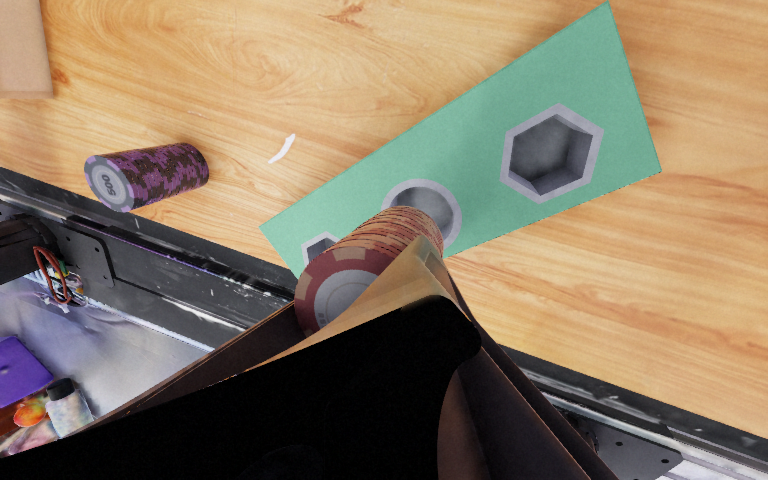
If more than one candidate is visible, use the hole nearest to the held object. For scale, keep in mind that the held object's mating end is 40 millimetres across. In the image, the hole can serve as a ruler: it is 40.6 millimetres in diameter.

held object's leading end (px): (402, 245)
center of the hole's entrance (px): (419, 219)
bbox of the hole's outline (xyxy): [387, 186, 453, 248]
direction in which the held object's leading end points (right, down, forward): [0.24, -0.27, 0.93]
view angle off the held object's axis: 20°
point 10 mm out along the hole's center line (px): (417, 225)
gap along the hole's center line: 40.8 mm
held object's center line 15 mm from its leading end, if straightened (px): (396, 261)
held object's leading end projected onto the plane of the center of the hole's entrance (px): (415, 216)

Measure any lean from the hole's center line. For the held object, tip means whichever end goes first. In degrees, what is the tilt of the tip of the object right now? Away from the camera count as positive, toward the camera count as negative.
+10°

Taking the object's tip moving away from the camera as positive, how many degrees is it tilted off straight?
10°

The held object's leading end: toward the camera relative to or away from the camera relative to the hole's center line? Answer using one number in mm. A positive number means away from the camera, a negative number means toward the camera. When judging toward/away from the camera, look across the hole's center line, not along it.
-0.9

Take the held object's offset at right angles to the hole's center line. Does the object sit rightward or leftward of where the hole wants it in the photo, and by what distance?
Leftward, 3.1 mm
